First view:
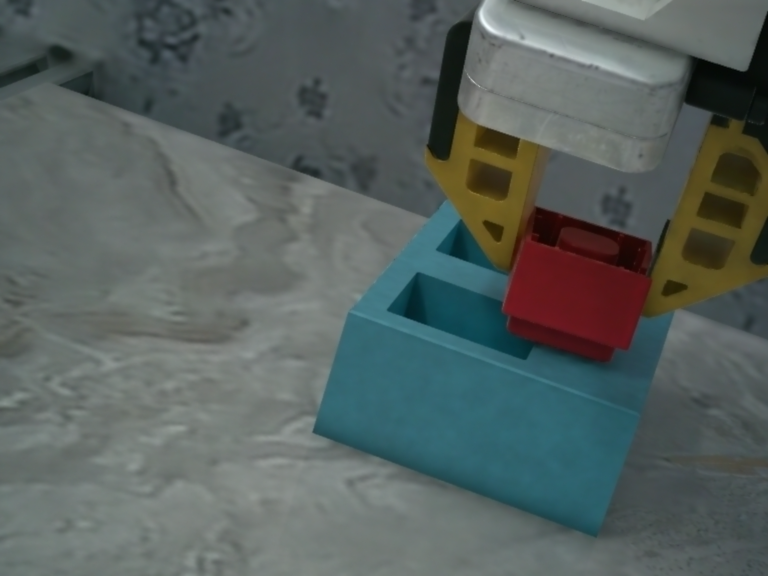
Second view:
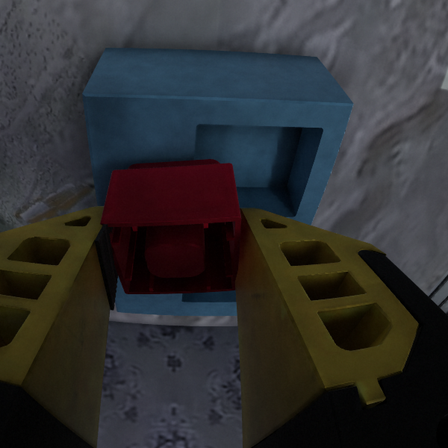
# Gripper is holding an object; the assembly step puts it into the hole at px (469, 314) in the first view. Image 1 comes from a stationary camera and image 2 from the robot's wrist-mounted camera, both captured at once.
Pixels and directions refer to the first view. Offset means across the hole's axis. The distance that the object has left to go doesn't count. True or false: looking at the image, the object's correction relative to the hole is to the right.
False

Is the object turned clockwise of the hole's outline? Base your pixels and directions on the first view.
No.

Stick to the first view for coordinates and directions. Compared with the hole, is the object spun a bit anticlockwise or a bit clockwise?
anticlockwise

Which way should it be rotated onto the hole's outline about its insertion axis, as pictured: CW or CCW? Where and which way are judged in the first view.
CW

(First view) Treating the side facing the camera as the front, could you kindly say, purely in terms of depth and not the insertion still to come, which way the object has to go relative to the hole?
Toward the front

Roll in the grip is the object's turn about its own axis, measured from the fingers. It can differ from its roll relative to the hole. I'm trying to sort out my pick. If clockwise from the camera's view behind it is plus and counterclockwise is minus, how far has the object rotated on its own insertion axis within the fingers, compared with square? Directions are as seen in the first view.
-6°

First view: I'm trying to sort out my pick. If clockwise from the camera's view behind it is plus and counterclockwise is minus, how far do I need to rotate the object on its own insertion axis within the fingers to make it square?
6°
